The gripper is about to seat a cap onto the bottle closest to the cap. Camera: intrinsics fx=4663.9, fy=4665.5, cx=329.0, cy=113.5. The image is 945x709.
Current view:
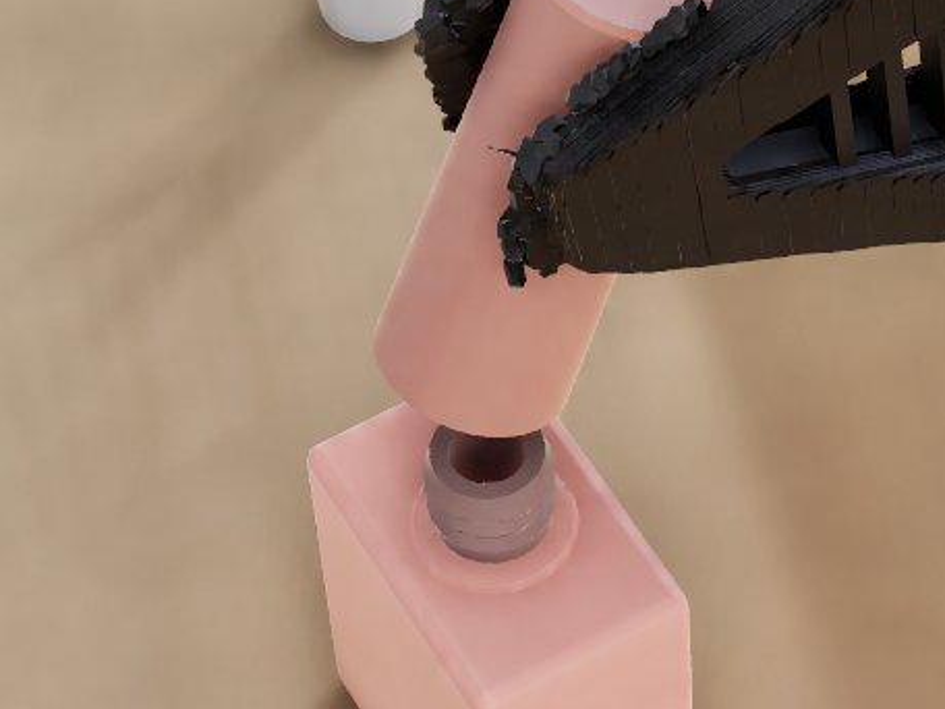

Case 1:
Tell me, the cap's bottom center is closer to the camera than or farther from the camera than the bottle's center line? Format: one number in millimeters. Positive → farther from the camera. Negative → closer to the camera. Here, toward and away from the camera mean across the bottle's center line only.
+1.9

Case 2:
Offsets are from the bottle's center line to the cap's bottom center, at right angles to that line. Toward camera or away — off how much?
1.9 mm away from the camera.

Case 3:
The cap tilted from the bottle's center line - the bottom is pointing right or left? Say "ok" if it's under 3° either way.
Left

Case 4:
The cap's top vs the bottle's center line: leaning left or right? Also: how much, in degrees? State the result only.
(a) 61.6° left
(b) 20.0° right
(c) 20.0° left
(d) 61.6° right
b

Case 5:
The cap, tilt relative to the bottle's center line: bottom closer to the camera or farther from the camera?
Closer

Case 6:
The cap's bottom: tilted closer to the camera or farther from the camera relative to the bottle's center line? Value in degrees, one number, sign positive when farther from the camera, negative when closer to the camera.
-9.0

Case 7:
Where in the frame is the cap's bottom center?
[471, 361]

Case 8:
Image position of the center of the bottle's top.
[487, 450]

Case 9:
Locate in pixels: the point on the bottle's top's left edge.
[427, 456]

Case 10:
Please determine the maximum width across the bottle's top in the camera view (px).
120

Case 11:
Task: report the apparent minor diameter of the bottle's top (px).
98

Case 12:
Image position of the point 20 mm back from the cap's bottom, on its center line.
[540, 191]

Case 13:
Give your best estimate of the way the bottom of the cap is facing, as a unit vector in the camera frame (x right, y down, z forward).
[-0.26, 0.73, 0.64]

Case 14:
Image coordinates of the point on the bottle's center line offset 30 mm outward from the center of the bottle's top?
[467, 238]

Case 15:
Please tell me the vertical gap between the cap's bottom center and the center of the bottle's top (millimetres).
10.4

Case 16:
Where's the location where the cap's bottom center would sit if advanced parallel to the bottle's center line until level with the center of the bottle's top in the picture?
[478, 432]

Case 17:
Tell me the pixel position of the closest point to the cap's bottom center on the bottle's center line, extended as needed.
[480, 379]
